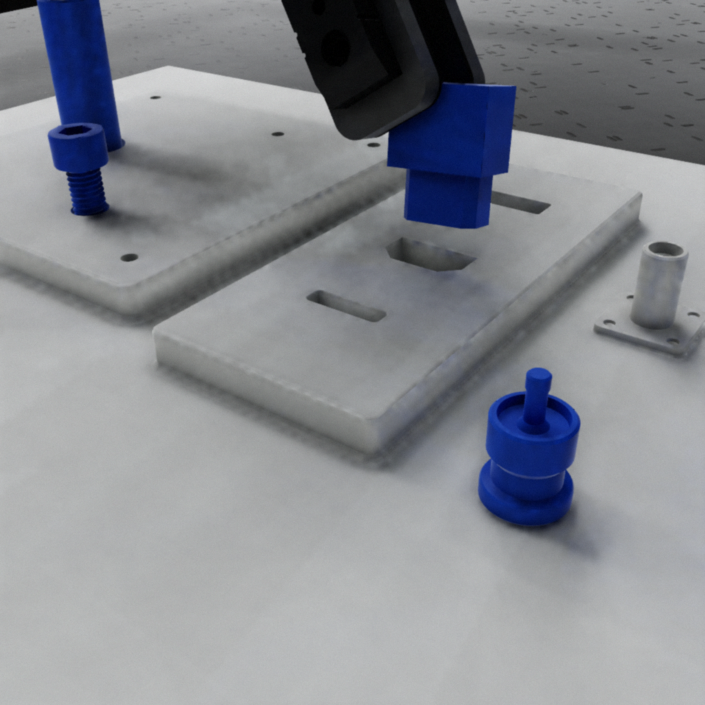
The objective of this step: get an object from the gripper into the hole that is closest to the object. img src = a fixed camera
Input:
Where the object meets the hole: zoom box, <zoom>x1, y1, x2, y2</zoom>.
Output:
<zoom>280, 60, 610, 390</zoom>
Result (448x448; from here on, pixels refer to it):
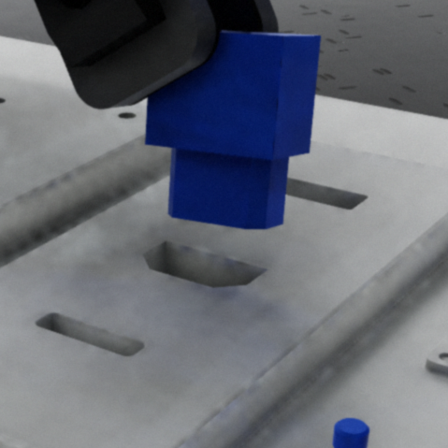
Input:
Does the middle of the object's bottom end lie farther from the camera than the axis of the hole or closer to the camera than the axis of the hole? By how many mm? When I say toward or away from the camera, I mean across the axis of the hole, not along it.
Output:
closer, 1.9 mm
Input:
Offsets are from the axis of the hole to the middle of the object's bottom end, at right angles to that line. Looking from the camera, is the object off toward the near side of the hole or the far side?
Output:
Near side
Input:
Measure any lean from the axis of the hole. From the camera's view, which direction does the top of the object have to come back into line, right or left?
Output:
Left
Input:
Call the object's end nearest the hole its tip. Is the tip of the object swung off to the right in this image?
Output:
No.
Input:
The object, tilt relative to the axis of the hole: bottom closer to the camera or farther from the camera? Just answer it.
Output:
closer
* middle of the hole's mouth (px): x=198, y=265
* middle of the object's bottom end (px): x=221, y=219
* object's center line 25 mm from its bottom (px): x=234, y=44
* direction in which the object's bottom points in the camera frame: [-0.04, 0.94, 0.33]
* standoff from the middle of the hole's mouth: 8.4 mm
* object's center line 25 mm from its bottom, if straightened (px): x=229, y=50
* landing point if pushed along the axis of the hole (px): x=219, y=271
